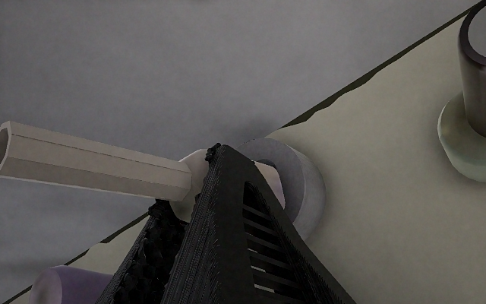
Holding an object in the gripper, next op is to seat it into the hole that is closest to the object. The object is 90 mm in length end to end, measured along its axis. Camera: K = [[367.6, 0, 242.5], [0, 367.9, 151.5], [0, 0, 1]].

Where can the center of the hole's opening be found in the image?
[255, 190]
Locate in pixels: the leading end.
[263, 197]
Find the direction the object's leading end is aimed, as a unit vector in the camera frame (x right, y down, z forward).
[0.65, 0.21, 0.73]
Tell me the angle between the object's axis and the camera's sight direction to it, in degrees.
38.1 degrees
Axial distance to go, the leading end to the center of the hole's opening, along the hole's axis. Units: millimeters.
3 mm
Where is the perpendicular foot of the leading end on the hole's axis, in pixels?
[251, 188]
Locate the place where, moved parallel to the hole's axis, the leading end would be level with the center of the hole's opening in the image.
[266, 198]
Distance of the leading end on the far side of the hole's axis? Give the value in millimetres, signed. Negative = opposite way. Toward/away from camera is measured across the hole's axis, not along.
-6
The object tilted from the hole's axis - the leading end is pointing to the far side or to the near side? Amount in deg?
near side, 5.5 degrees
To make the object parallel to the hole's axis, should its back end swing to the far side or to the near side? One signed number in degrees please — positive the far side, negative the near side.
-5.5
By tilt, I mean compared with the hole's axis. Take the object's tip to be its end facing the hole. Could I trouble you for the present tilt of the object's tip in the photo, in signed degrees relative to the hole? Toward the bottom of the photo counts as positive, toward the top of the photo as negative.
-3.7°
